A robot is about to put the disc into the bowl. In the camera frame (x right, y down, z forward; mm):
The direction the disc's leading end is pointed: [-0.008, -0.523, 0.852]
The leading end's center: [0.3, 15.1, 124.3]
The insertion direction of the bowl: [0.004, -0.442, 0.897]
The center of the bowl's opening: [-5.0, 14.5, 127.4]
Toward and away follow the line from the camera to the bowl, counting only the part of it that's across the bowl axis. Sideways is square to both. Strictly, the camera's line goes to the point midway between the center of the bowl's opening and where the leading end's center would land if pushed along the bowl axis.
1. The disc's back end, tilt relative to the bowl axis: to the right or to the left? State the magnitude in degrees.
Right, 1 degree

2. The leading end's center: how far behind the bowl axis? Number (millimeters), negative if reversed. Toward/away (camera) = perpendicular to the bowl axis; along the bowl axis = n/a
-1.1

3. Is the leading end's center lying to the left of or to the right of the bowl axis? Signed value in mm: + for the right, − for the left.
5.3

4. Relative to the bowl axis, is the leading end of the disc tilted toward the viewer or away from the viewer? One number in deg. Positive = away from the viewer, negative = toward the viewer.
-5
